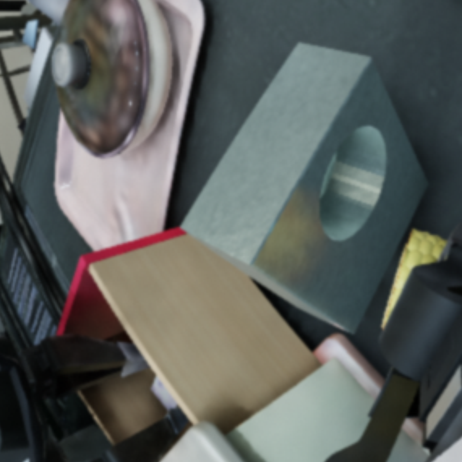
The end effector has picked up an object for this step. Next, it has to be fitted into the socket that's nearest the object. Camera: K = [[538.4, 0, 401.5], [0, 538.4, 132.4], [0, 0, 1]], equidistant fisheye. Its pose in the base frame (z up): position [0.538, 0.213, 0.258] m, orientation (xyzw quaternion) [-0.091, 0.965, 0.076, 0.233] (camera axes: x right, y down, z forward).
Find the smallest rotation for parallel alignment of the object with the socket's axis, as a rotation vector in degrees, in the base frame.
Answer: [1, 20, 5]
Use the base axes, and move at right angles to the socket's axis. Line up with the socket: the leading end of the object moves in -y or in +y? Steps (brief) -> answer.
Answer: Move down in the image ≈ -26.8 mm, along [0.03, 0.90, 0.43]
Move away from the camera ≈ -0.2 mm, along [0.01, 0.43, -0.90]
y: -26.8 × 0.9 + -0.2 × 0.43 = -24.2 mm
So: -y
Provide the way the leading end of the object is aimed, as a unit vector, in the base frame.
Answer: [0.93, -0.11, 0.35]
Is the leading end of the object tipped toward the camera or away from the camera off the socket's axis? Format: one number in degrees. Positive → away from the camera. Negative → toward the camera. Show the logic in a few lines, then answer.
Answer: If it were straight, the object would be seen about 69° from end-on
It's seen about 89° from end-on
Its tail end leans 89 - 69 = 20° away from the camera, so its leading end points toward the camera
So: -20
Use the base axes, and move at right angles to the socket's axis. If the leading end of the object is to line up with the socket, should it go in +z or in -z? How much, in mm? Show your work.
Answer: Move down in the image ≈ -26.8 mm, along [0.03, 0.90, 0.43]
Move away from the camera ≈ -0.2 mm, along [0.01, 0.43, -0.90]
z: -26.8 × 0.43 + -0.2 × -0.9 = -11.3 mm
So: -z, 11.3 mm
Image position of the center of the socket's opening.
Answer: [355, 184]
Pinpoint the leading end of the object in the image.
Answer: [394, 285]
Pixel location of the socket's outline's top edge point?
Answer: [376, 129]
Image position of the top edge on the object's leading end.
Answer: [410, 227]
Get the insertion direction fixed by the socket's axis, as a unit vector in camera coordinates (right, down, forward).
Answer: [-0.87, -0.24, 0.43]
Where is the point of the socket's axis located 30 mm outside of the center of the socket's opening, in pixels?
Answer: [434, 210]
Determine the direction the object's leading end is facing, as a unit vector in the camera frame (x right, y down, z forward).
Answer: [-0.96, -0.26, 0.08]
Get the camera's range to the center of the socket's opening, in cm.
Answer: 18.3 cm
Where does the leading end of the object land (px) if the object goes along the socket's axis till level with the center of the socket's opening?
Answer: [327, 257]
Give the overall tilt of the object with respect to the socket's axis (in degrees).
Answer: 21 degrees
